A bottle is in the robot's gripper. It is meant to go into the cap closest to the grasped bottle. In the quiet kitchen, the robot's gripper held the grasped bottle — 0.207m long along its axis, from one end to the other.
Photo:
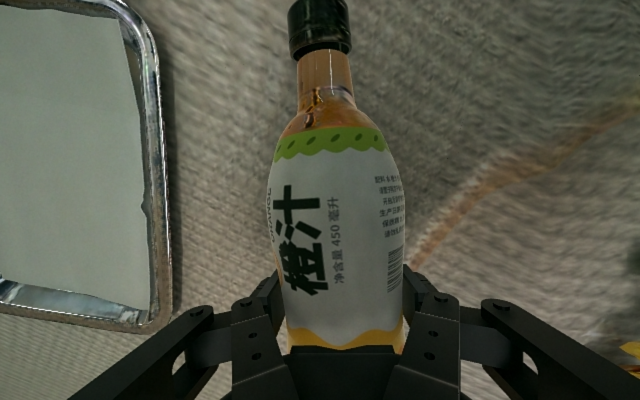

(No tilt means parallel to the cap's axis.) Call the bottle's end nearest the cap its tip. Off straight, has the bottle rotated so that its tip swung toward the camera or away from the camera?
Away from the camera

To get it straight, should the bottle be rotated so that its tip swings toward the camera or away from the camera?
Toward the camera
